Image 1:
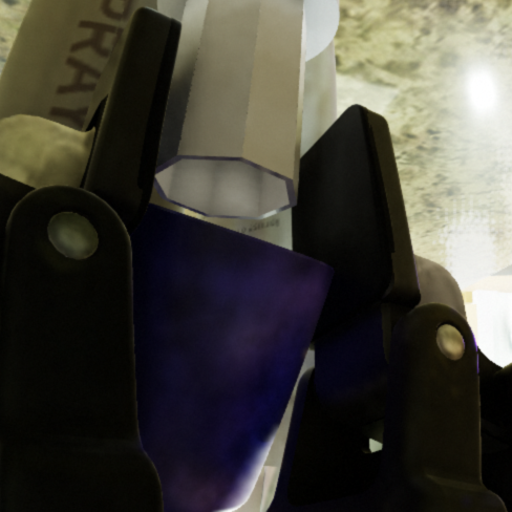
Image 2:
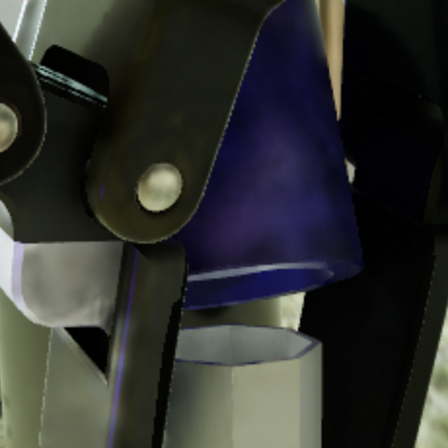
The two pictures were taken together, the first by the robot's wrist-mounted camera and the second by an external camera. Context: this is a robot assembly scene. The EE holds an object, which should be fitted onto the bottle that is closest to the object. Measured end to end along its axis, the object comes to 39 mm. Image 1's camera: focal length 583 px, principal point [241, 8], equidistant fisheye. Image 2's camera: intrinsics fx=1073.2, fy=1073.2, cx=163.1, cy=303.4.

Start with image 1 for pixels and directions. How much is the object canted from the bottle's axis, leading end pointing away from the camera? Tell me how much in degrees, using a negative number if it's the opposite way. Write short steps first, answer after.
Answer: If it were straight, the object would be seen about 70° from end-on
It's seen about 87° from end-on
Its rear end leans 87 - 70 = 17° away from the camera, so its leading end points towards the camera
=> -17

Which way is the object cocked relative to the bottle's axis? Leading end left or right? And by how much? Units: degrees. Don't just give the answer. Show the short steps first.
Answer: Leading end at [219, 234]
30 mm back along its center line: [153, 418]
If it were straight, that would be at [190, 435]
The difference has a component of 41.7 px left
At about 7.36 px/mm, that's 41.7 / 7.36 = 5.7 mm
Its rear end leans asin(5.7 / 30) = 11° that way, so its leading end points right
=> 11° right

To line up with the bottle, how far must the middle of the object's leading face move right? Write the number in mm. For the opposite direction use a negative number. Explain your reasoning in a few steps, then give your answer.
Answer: Leading end at [219, 234], bottle at [222, 190]
Gap along the axis ≈ 7.3 mm
Pushed straight on, it lands at [225, 190]
Its miss has a component of 3.1 px right
Scale that way ≈ 6.54 px/mm
Offset = 3.1 / 6.54 = 0.5 mm
=> -0.5
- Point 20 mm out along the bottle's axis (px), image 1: [204, 315]
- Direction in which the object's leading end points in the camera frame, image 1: [0.31, -0.85, 0.42]
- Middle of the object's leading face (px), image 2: [230, 289]
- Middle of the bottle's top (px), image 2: [231, 343]
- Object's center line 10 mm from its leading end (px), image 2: [219, 215]
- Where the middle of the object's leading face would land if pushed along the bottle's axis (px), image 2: [230, 344]

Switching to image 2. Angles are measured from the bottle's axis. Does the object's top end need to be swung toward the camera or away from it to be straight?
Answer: The top end needs to be swung toward the camera.

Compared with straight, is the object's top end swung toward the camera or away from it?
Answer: The top end is swung away from the camera.
